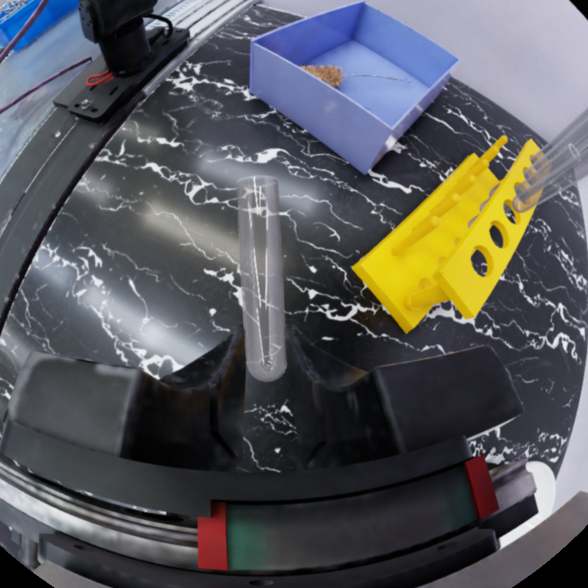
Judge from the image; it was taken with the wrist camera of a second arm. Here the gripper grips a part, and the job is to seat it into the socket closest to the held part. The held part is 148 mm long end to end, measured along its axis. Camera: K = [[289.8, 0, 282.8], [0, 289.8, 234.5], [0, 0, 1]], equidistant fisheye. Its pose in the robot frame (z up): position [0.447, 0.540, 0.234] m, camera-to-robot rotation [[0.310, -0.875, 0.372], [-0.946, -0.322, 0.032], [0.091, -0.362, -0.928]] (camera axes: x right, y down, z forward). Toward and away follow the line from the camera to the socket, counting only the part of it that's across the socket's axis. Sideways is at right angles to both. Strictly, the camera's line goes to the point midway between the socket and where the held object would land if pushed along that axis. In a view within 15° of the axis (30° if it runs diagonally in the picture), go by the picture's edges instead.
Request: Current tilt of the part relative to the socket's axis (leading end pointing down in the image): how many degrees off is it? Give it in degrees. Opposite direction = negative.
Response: -4
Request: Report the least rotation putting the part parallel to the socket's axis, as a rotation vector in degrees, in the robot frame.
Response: [-5, 1, 0]
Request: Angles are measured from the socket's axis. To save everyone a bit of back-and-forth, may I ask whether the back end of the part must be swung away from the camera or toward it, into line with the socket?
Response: Toward
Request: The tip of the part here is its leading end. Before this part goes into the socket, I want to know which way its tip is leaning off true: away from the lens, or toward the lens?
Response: Toward the lens
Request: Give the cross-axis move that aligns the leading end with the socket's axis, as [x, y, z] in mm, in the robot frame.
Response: [-3.6, 0.7, 0.0]
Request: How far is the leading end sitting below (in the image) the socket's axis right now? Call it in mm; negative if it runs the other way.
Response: -2
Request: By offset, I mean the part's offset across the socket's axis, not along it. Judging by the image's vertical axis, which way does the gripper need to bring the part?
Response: Down
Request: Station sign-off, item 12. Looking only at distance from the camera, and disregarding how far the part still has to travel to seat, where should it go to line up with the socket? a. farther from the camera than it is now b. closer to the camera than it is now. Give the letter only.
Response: b
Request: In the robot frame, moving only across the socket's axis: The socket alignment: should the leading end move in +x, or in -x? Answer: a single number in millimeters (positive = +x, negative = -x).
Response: -4
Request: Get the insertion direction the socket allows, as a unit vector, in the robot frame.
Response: [0.00, 0.00, -1.00]
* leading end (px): (514, 207)
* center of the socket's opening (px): (512, 211)
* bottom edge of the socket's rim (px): (519, 223)
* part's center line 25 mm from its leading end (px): (536, 194)
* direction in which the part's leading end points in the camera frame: [-0.16, 0.32, 0.93]
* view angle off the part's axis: 60°
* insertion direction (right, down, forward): [-0.09, 0.36, 0.93]
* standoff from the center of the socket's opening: 2 mm
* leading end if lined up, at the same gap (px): (513, 210)
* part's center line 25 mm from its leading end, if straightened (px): (534, 192)
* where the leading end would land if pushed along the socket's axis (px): (512, 208)
